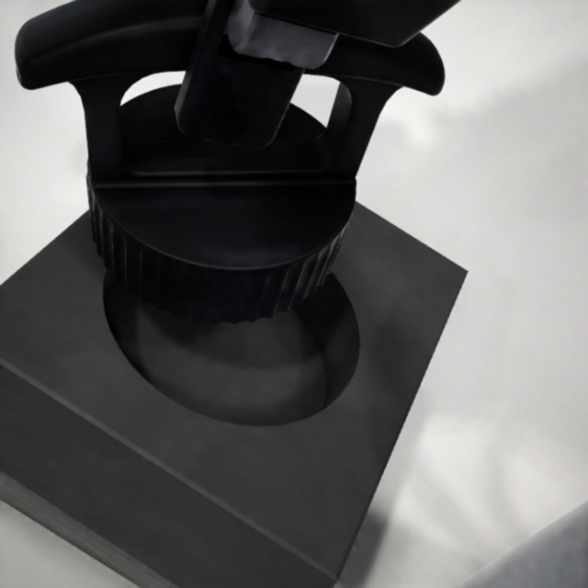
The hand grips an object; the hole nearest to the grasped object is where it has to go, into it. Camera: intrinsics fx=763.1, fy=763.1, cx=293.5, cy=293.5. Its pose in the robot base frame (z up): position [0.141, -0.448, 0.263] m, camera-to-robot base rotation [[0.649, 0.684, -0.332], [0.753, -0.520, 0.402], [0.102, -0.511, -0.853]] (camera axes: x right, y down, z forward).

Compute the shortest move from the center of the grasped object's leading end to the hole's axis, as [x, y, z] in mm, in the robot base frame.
[21.5, -6.5, 1.0]

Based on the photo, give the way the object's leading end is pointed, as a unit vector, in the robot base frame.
[0.04, -0.14, -0.99]

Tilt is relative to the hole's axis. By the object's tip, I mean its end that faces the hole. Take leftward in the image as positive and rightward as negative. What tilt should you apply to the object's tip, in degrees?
9°

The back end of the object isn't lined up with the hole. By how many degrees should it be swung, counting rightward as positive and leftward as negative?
+9°

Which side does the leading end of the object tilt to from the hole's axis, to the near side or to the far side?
far side

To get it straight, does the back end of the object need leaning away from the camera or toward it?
Away from the camera

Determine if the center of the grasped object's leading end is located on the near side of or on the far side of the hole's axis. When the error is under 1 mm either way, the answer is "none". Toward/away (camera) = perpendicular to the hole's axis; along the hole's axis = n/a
far side

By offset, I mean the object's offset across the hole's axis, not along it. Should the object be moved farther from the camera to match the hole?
No

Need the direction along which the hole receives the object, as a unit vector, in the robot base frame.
[-0.05, -0.30, -0.95]

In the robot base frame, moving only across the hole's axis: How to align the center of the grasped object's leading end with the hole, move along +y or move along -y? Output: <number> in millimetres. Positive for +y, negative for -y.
-6.5

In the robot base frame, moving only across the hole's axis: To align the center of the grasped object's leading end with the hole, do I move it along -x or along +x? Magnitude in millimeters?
+x, 21.5 mm
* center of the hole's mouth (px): [238, 307]
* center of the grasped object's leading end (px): [217, 225]
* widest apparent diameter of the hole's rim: 270 px
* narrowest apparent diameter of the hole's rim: 200 px
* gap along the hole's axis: 8.5 mm
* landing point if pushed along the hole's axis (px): [208, 245]
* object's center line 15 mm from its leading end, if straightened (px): [233, 186]
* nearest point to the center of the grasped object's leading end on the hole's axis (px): [248, 288]
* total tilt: 11°
